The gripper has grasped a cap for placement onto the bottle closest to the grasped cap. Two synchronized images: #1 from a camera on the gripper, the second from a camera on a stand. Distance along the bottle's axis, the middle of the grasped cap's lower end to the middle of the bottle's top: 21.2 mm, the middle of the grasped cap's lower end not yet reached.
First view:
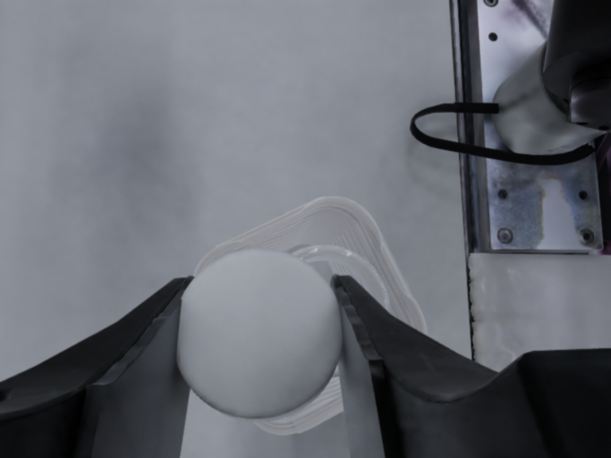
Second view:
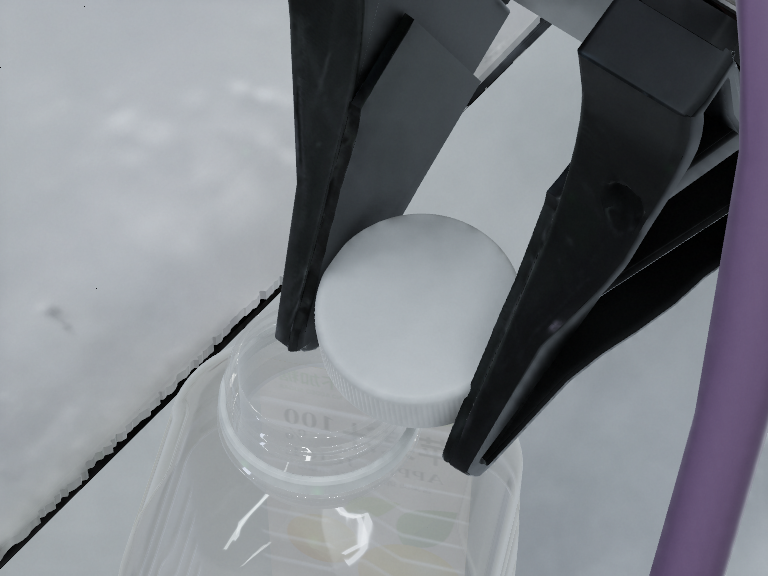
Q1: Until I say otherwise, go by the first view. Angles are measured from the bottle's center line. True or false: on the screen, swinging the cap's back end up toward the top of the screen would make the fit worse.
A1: True
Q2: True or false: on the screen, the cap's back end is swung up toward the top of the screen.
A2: True
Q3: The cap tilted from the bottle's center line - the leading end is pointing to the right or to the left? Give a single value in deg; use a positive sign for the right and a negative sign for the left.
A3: +4
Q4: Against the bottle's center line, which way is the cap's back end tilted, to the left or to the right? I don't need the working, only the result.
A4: Left
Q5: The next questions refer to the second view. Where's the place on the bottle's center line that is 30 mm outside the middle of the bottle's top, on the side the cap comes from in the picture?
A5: [315, 273]
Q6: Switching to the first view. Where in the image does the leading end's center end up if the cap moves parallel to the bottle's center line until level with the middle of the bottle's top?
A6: [260, 334]
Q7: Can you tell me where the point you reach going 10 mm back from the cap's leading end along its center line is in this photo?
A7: [258, 329]
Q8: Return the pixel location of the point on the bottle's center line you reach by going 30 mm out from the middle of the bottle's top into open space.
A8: [347, 307]
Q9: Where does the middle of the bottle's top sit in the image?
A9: [330, 309]
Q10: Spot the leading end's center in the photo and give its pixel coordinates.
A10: [261, 337]
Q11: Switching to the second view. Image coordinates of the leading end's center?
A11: [422, 331]
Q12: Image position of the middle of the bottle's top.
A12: [318, 364]
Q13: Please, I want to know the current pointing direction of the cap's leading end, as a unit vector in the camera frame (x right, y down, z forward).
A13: [0.08, 0.41, 0.91]
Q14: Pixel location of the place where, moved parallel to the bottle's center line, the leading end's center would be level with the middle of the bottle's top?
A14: [420, 394]
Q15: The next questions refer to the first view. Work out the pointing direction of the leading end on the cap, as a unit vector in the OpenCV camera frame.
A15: [-0.02, 0.36, 0.93]
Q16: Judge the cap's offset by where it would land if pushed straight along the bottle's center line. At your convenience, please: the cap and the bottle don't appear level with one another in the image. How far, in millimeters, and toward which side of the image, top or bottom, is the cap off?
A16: Toward the bottom, 7 mm
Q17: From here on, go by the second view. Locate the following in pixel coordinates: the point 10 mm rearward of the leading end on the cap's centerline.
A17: [419, 310]
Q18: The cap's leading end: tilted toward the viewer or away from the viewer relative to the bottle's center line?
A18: Away
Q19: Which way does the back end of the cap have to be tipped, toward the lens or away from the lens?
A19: Away from the lens
